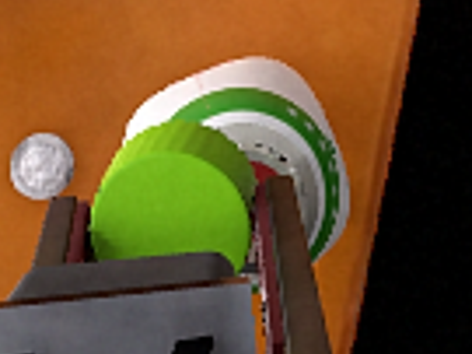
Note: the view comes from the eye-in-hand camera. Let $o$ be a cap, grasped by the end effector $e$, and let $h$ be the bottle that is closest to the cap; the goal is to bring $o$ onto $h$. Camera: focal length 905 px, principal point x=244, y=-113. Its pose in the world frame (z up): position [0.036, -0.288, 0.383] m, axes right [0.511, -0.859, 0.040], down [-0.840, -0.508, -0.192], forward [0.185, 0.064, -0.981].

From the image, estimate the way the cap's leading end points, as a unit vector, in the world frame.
[0.27, 0.04, -0.96]

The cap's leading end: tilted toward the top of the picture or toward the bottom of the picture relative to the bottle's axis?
up

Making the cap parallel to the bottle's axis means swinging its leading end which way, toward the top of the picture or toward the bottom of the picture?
down

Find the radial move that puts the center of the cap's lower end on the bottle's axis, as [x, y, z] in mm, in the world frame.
[3.2, -13.7, 0.0]

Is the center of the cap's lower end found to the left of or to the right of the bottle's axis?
left

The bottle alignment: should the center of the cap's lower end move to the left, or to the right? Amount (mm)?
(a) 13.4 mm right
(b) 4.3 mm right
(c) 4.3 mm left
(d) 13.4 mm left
a

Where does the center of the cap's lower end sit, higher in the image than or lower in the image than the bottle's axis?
higher

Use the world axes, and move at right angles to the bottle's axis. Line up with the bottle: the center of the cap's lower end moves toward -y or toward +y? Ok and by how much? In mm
-y, 13.7 mm

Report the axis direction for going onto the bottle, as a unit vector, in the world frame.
[0.00, 0.00, -1.00]

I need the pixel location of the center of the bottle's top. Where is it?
x=246, y=211

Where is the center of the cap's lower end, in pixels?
x=181, y=196

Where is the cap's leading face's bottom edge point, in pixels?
x=183, y=271

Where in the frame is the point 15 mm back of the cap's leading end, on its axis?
x=171, y=228

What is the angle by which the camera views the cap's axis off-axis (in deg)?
24°

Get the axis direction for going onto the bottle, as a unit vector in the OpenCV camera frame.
[-0.04, 0.19, 0.98]

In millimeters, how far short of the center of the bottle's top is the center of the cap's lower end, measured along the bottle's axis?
Unclear from nearly end-on: about 1 to 23 mm. A look from the side would help.

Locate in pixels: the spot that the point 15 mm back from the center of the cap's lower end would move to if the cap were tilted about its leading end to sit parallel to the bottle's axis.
x=179, y=207

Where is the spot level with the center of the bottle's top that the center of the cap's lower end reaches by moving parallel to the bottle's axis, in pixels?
x=182, y=190

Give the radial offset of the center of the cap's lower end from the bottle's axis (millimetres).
14.1 mm
